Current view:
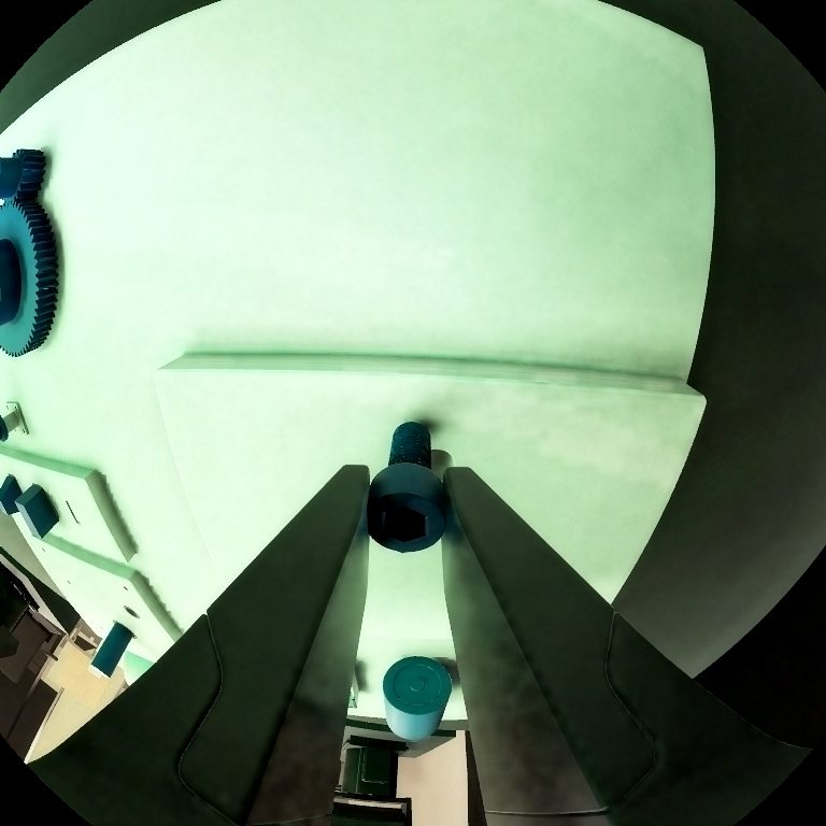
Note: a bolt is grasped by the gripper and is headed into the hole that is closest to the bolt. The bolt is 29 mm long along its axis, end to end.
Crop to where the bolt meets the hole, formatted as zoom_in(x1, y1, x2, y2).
zoom_in(280, 350, 510, 580)
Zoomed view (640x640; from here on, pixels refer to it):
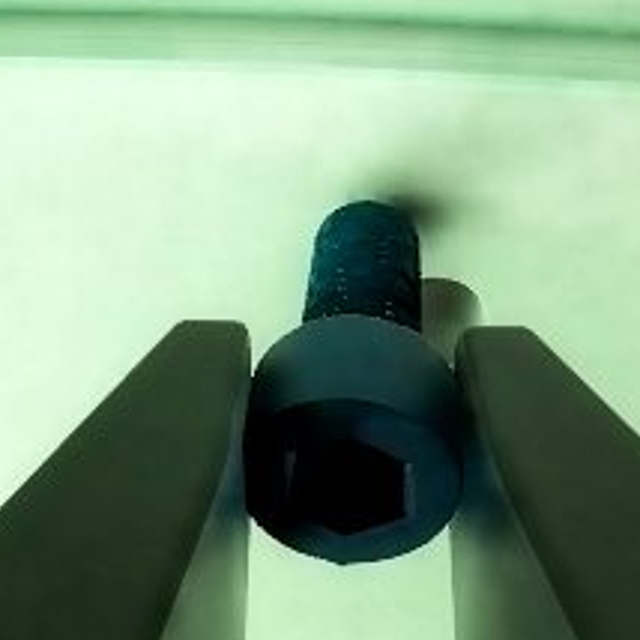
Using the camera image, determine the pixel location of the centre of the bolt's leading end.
(367, 243)
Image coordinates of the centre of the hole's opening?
(434, 324)
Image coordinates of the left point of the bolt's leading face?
(314, 243)
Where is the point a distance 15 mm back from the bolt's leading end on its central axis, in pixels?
(357, 353)
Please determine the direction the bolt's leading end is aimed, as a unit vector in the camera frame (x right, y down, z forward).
[0.04, -0.43, 0.90]
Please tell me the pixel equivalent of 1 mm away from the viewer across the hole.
9.6
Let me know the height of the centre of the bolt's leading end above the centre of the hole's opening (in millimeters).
3.0 mm
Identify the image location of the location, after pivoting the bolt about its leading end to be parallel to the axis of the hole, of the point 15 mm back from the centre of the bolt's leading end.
(360, 353)
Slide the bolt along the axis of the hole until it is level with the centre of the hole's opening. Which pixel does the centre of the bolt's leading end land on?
(368, 225)
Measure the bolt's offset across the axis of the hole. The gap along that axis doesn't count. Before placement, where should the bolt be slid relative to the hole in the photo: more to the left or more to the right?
It should be slid more to the right.
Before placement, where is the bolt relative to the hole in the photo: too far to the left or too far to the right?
It's too far to the left.
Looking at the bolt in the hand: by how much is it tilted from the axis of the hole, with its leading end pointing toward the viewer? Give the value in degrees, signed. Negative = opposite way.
0
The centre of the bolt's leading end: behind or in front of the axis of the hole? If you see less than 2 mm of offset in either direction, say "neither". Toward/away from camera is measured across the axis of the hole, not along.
in front
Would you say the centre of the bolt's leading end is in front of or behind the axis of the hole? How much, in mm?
in front, 9.6 mm
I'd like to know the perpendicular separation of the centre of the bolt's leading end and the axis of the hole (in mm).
11.1 mm
